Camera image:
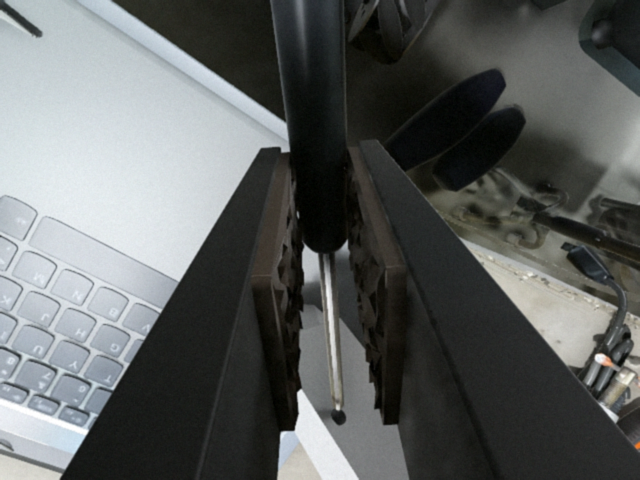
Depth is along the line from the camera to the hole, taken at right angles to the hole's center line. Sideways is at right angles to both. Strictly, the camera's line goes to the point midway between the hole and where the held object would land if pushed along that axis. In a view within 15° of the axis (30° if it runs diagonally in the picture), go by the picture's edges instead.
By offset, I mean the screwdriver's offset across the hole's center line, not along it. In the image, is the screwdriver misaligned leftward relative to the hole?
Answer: Yes
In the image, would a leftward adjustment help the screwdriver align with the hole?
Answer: No
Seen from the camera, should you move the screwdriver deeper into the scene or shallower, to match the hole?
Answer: Shallower
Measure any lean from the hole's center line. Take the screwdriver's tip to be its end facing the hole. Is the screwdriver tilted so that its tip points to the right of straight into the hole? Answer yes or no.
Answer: yes
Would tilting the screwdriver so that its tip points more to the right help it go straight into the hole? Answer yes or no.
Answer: no
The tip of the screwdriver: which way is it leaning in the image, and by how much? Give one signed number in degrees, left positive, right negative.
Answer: -20°
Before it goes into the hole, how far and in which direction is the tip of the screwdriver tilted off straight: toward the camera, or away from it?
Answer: 18° away from the camera
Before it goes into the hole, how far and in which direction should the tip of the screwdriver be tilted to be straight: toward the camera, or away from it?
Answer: 18° toward the camera
